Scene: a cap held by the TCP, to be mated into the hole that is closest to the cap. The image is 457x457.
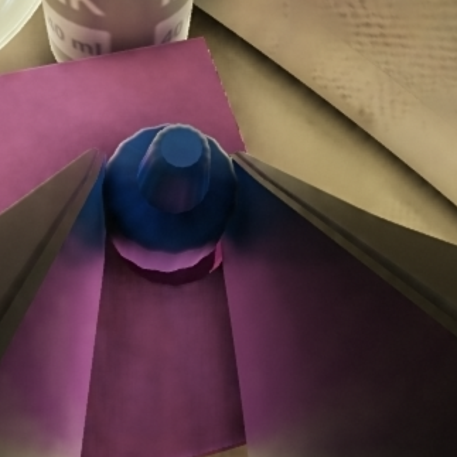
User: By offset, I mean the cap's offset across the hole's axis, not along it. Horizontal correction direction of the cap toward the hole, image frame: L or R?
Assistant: R

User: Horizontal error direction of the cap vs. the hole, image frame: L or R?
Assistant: L

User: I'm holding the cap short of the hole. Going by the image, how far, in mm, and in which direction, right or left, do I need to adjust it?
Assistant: 2.0 mm, right

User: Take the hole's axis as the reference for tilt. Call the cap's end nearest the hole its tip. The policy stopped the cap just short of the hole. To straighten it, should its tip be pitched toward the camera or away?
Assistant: Its tip should be pitched toward the camera.
